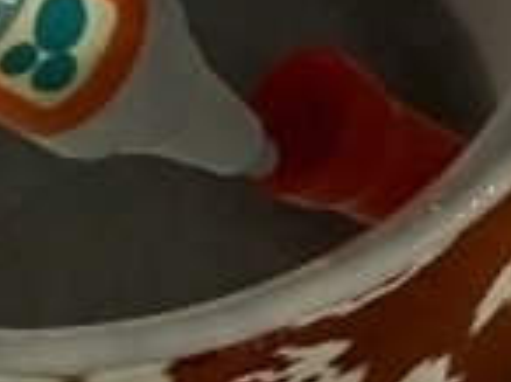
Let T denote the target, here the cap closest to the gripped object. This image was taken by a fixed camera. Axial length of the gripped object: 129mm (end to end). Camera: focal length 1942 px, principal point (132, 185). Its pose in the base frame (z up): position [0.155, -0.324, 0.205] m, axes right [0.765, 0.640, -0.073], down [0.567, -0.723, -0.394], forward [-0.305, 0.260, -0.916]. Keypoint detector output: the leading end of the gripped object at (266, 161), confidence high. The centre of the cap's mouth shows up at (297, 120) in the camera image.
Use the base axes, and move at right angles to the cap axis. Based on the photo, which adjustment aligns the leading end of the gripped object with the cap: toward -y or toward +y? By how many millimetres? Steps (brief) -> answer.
Move toward the bottom of the picture ≈ -4.7 mm, along [0.17, -0.91, -0.37]
Move further from the camera ≈ 7.4 mm, along [-0.85, 0.06, -0.53]
y: -4.7 × -0.91 + 7.4 × 0.06 = 4.7 mm
=> +y, 4.7 mm
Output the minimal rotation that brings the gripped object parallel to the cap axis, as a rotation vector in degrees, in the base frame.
[5, -7, -1]
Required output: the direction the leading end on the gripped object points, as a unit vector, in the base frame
[0.40, 0.34, -0.85]
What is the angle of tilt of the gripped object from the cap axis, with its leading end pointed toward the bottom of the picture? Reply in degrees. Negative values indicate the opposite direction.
4
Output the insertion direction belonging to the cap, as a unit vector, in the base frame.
[0.50, 0.41, -0.76]
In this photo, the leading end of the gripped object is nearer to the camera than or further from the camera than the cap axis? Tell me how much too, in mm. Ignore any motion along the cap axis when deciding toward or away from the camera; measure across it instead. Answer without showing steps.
Nearer, 7.4 mm
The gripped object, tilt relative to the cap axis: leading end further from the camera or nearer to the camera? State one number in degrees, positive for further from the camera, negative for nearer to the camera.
8
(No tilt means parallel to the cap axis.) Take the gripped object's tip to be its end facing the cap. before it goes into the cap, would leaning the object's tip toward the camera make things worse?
no
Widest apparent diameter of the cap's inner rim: 131 px
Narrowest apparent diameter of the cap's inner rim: 91 px
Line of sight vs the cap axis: 46 degrees
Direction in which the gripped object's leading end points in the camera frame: [0.58, 0.31, 0.75]
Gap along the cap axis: 8.6 mm
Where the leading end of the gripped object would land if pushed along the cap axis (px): (325, 188)
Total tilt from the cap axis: 9 degrees
